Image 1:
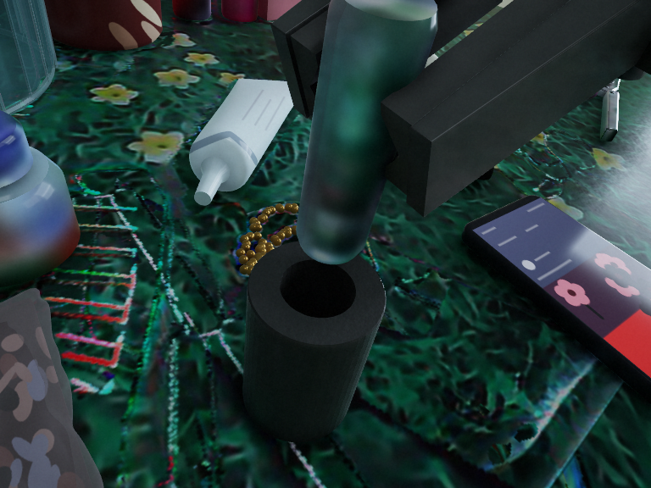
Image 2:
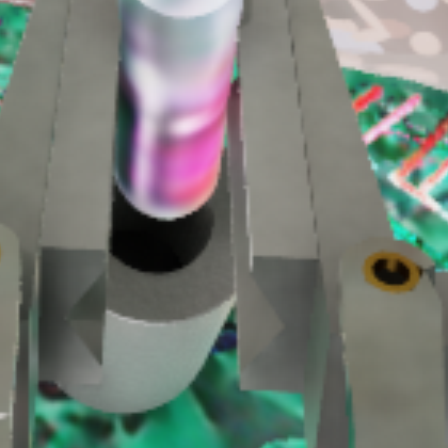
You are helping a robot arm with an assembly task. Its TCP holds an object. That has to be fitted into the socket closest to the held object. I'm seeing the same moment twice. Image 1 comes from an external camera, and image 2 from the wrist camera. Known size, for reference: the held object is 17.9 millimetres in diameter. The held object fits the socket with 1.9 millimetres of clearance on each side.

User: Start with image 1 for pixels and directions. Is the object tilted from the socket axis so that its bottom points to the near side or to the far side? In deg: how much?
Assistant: 7° to the far side

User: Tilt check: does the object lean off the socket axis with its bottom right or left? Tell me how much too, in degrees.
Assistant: 1° left
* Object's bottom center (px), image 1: [329, 239]
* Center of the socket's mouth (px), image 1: [318, 287]
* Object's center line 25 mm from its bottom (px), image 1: [347, 164]
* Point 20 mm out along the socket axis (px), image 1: [328, 234]
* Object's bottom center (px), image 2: [165, 175]
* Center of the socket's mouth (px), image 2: [154, 214]
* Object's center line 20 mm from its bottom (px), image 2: [170, 114]
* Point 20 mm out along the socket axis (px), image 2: [168, 169]
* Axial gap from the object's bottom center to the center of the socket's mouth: 18.3 mm
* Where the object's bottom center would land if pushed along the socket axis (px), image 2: [152, 216]
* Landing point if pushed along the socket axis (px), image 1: [320, 287]
